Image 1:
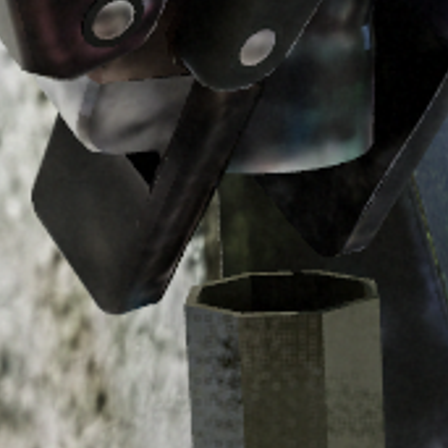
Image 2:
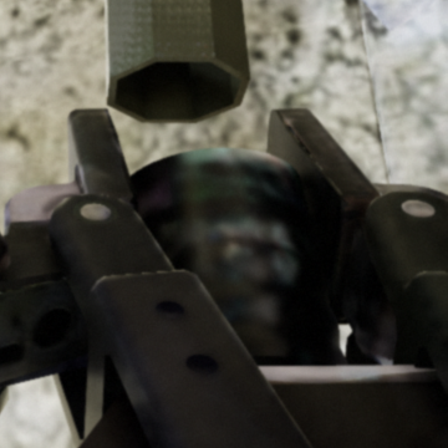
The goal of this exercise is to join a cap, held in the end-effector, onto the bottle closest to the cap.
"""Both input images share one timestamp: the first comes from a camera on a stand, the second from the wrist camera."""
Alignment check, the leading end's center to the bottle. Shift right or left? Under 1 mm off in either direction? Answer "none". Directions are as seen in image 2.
Left
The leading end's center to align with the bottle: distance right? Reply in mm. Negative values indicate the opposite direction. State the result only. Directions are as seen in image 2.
-3.7
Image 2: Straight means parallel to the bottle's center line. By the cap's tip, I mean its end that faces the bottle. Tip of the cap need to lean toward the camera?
Yes
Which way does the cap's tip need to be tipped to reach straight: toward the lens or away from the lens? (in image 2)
Toward the lens, by 8°.
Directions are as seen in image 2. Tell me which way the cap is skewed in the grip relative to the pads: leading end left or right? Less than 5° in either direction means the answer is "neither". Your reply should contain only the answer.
neither
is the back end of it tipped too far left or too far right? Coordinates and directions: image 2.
right
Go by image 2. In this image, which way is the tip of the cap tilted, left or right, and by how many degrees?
Left, 5 degrees
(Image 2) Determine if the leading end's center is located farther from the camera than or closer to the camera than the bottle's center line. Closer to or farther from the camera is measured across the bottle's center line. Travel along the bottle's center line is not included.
Farther
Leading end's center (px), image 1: (245, 138)
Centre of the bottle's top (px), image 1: (281, 291)
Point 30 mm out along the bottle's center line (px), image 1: (269, 53)
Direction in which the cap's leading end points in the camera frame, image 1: [0.00, 0.96, 0.28]
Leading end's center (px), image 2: (206, 199)
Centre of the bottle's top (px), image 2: (176, 92)
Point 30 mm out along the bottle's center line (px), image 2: (186, 255)
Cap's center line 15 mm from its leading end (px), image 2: (220, 281)
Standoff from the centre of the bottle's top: 19.9 mm
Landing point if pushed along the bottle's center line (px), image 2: (198, 94)
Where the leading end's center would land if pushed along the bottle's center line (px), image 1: (253, 296)
